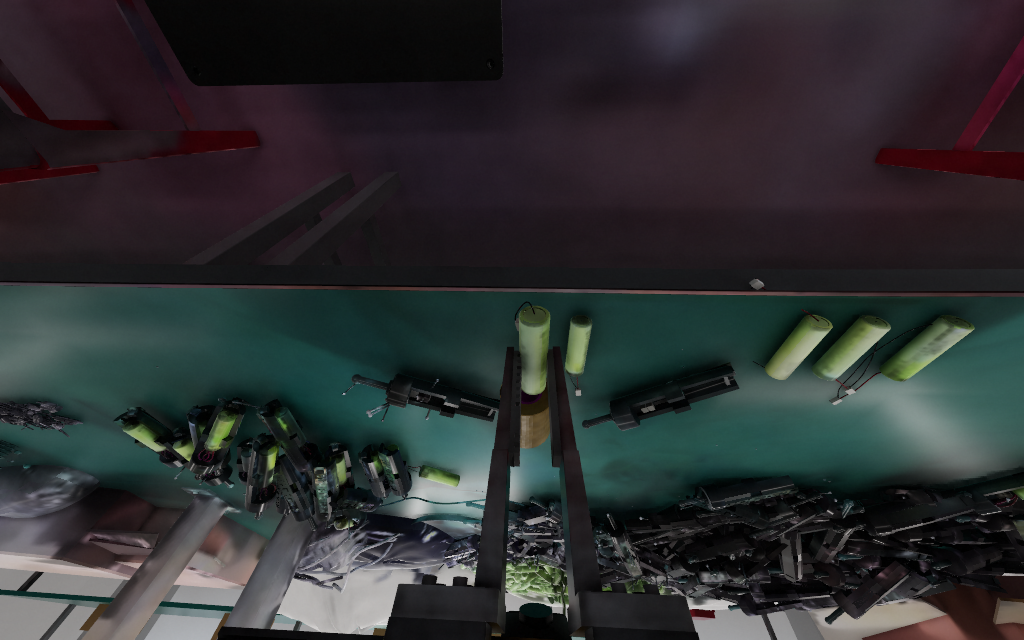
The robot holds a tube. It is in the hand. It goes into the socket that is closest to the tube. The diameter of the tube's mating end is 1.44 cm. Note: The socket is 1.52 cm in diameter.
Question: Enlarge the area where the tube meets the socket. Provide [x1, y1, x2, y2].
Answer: [450, 290, 570, 410]
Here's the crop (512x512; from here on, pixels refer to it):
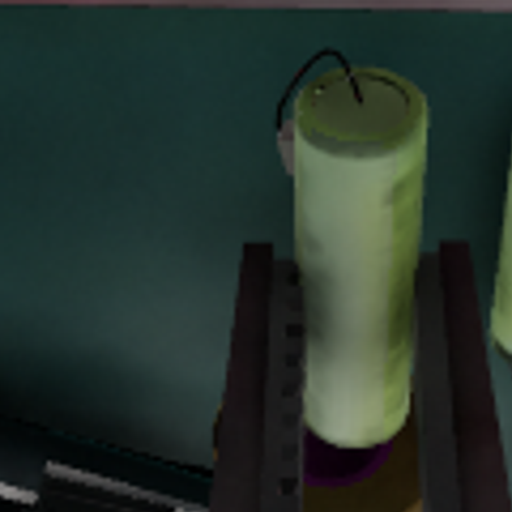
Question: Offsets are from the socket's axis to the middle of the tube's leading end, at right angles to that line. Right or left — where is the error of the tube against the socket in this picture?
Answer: Right
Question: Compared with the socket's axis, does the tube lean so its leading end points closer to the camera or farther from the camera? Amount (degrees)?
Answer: Closer, 2°
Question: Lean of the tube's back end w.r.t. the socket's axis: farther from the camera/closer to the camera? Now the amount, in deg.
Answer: Farther, 2°
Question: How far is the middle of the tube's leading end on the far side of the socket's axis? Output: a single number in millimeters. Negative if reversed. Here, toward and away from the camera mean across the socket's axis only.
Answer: -3.6
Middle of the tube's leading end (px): (353, 408)
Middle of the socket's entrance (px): (328, 432)
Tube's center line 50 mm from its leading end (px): (360, 115)
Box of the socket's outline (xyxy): [274, 388, 382, 478]
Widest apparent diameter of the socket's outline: 108 px
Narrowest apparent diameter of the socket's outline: 90 px
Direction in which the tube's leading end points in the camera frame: [0.03, 0.77, 0.63]
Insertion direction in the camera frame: [0.02, 0.75, 0.66]
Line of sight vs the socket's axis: 36°
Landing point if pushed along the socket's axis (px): (352, 454)
